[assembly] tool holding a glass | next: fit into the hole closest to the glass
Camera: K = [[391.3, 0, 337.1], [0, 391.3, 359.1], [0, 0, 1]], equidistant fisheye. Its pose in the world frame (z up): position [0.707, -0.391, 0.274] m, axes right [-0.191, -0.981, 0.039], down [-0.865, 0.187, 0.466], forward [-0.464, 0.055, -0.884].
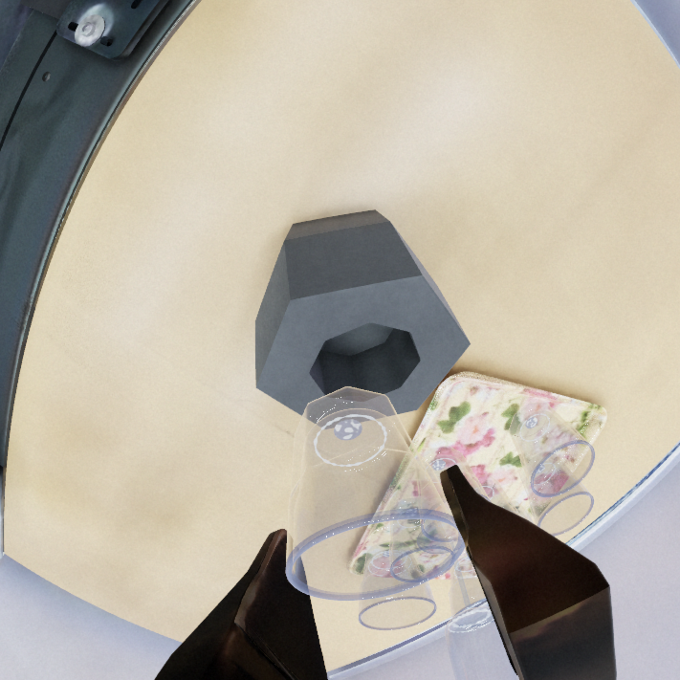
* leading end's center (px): (347, 426)
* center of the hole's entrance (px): (366, 366)
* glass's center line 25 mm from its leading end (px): (356, 466)
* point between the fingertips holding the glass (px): (377, 532)
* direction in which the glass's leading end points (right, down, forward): [-0.13, -0.55, 0.82]
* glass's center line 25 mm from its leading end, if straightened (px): (357, 473)
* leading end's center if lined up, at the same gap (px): (380, 416)
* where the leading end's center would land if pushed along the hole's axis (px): (336, 376)
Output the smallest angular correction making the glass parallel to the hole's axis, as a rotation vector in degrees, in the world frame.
[-1, -12, -1]
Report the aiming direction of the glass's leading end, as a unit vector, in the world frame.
[0.12, 0.07, -0.99]
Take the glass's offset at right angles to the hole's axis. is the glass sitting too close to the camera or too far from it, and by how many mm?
too far from the camera, 2 mm
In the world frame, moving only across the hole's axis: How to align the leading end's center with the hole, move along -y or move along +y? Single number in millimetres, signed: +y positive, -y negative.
-16
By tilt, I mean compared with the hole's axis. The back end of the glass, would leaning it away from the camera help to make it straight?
Yes
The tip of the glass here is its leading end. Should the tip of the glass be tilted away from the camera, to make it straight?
No
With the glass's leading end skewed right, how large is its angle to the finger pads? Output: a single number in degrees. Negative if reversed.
-2
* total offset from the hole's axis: 16 mm
